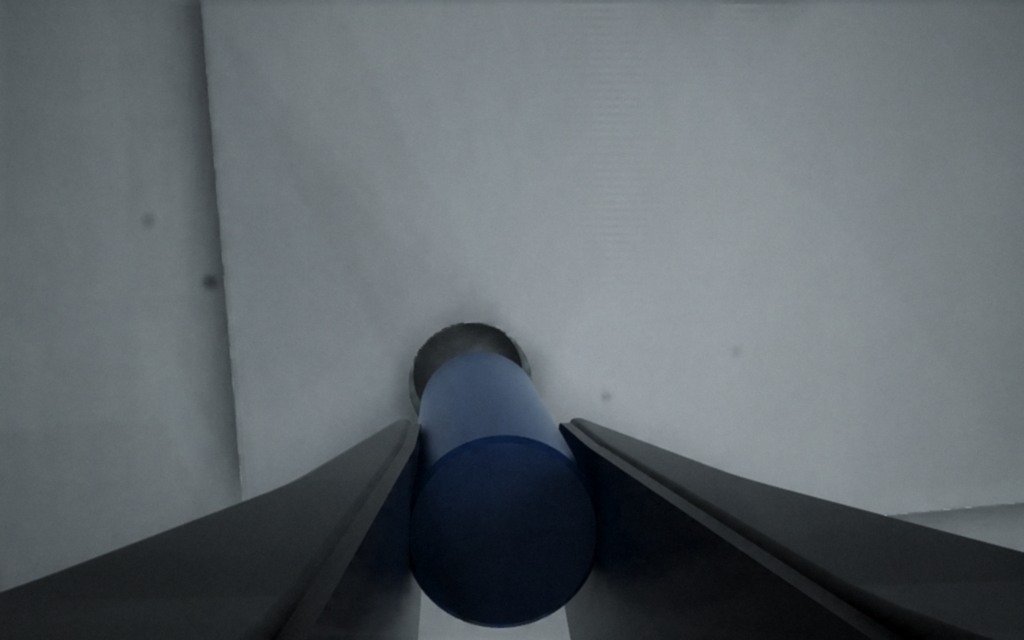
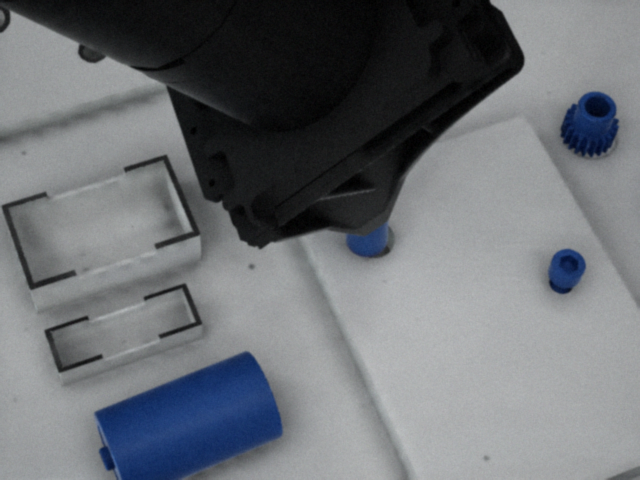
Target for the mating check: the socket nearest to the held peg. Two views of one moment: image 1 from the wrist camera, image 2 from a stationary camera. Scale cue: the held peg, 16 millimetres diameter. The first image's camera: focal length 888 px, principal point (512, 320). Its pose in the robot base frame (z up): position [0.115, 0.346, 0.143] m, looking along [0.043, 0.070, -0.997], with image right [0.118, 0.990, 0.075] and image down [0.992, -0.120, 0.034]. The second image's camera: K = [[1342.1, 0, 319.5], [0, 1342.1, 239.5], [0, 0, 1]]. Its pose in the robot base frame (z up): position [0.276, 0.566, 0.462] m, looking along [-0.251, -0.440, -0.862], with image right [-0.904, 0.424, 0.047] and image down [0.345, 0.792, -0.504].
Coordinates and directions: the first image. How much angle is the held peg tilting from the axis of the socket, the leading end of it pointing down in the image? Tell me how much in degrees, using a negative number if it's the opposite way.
-4
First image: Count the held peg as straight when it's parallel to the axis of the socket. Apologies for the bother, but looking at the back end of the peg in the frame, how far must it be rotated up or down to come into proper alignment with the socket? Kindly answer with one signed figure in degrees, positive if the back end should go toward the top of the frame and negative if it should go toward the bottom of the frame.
+4°
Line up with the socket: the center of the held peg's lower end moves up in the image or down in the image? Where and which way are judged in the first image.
up
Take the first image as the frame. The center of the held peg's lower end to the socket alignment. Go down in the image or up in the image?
up
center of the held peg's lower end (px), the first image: (479, 409)
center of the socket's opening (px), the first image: (470, 383)
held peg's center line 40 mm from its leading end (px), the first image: (496, 498)
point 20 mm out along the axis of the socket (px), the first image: (475, 402)
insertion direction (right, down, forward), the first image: [-0.08, -0.03, 1.00]
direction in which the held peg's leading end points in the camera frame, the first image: [-0.07, -0.10, 0.99]
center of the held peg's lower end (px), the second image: (366, 239)
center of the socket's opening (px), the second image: (372, 238)
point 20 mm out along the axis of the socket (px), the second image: (377, 211)
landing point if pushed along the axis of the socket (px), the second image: (366, 243)
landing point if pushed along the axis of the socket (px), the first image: (478, 406)
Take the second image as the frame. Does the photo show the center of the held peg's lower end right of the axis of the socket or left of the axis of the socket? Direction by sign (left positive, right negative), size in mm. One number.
2
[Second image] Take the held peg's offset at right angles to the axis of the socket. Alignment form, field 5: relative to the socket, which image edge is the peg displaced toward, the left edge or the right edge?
Left edge
